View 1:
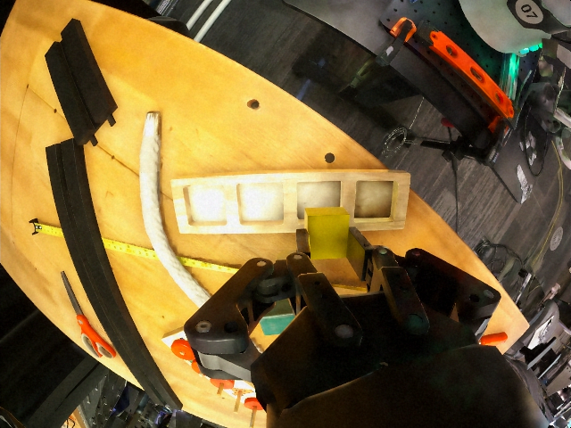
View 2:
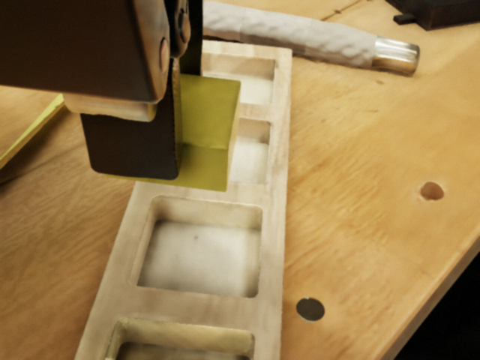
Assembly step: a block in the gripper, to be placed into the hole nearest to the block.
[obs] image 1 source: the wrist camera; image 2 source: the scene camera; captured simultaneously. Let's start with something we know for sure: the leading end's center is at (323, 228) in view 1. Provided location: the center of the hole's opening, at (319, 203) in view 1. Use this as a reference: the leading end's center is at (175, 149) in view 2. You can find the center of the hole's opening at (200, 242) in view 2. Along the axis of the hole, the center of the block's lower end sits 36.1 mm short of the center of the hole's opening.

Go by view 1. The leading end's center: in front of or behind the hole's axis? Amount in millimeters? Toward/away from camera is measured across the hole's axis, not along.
behind, 7.6 mm
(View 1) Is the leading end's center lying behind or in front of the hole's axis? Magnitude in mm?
behind, 7.6 mm
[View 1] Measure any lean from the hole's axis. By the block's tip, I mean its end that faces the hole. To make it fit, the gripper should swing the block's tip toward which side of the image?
Right
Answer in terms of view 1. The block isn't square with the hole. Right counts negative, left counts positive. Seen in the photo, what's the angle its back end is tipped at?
-4°
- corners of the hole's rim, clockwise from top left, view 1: (295, 181), (343, 180), (341, 223), (297, 224)
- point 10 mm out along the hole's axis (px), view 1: (320, 206)
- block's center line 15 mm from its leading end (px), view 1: (327, 236)
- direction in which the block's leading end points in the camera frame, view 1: [-0.04, -0.32, 0.95]
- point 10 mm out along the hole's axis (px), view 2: (201, 220)
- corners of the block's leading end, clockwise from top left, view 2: (129, 110), (238, 124), (226, 193), (103, 177)
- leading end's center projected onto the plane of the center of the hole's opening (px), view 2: (175, 238)
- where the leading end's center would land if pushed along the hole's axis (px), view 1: (319, 212)
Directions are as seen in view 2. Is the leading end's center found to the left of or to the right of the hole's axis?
left
